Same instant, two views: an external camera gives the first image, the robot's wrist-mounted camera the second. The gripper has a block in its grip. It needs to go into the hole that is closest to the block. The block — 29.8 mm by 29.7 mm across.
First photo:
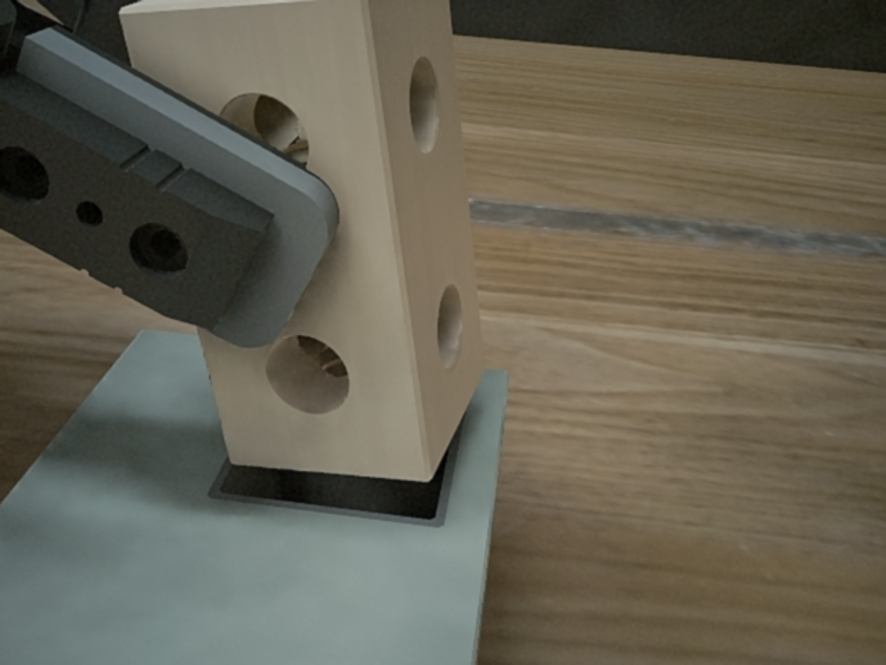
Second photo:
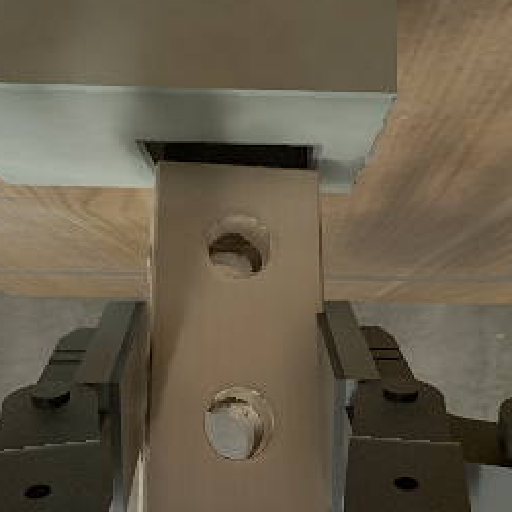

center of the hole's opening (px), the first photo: (348, 441)
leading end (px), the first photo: (364, 416)
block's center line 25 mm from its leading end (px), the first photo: (339, 261)
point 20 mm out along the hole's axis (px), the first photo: (350, 326)
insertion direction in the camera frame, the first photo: [-0.06, 0.86, 0.50]
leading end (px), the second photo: (229, 194)
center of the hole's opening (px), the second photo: (232, 165)
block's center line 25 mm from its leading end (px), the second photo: (228, 318)
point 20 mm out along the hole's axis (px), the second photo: (229, 267)
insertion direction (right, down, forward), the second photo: [0.01, -0.98, 0.19]
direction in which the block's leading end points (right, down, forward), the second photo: [-0.02, -0.94, 0.35]
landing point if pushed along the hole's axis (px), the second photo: (230, 168)
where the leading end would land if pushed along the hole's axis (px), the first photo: (364, 445)
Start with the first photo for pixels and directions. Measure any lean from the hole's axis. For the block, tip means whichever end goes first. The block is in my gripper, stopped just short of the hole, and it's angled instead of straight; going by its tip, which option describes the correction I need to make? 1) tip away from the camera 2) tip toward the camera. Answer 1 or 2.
1
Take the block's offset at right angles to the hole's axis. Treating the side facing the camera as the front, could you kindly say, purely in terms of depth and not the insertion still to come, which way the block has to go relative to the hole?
Toward the back
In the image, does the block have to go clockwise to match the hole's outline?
No.
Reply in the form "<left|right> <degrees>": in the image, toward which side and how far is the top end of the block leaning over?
left 9
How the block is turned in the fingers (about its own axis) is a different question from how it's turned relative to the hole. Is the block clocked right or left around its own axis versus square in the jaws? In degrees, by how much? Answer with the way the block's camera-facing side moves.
left, 7°
